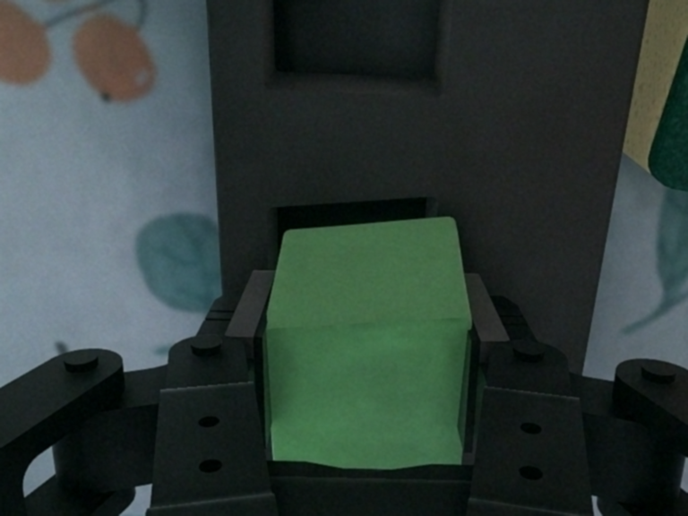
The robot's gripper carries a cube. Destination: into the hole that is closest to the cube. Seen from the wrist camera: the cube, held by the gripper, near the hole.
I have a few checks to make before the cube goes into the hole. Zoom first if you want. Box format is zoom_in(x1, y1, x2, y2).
zoom_in(230, 120, 590, 480)
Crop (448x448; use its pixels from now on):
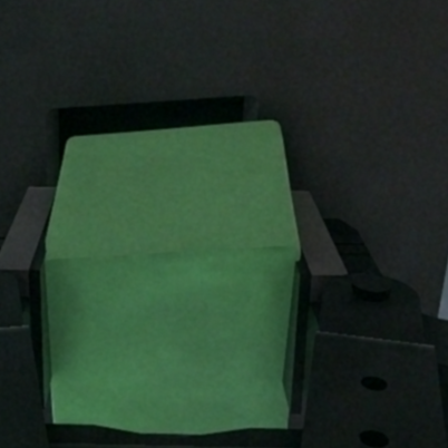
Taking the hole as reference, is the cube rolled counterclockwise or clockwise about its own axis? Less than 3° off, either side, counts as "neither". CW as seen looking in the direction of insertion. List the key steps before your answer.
Across its leading end, its midline runs from [70, 208] to [273, 209]
Matched to the hole, that would run from [70, 206] to [273, 211]
So it's rolled about 1° counterclockwise
So: neither
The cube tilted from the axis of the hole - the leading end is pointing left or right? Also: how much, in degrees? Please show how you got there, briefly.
Leading end at [171, 209]
30 mm back along its center line: [173, 310]
If it were straight, that would be at [175, 294]
The difference has a component of 2.1 px left
At about 6.41 px/mm, that's 2.1 / 6.41 = 0.3 mm
Its back end leans asin(0.3 / 30) = 1° that way, so its leading end points right
So: Right, 1°
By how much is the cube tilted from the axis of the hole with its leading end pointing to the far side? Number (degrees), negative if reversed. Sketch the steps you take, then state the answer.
Leading end at [171, 209]
30 mm back along its center line: [173, 310]
If it were straight, that would be at [175, 294]
The difference has a component of 16.7 px to the far side
At about 5.49 px/mm, that's 16.7 / 5.49 = 3.0 mm
Its back end leans asin(3.0 / 30) = 6° that way, so its leading end points to the near side
So: -6
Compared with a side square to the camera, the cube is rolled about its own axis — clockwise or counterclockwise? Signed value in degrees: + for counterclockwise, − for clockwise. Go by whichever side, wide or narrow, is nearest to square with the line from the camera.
-1
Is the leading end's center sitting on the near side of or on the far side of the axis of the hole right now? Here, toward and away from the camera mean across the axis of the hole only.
Far side
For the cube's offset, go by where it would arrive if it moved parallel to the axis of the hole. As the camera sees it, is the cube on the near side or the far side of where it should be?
the far side
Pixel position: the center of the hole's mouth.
[149, 191]
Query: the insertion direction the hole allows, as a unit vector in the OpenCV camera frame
[0.01, -0.40, 0.92]
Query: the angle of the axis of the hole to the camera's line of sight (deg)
25°
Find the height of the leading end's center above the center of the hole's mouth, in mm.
3.1 mm
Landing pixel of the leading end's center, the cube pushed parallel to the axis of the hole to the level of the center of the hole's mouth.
[171, 202]
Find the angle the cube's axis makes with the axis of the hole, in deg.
6°
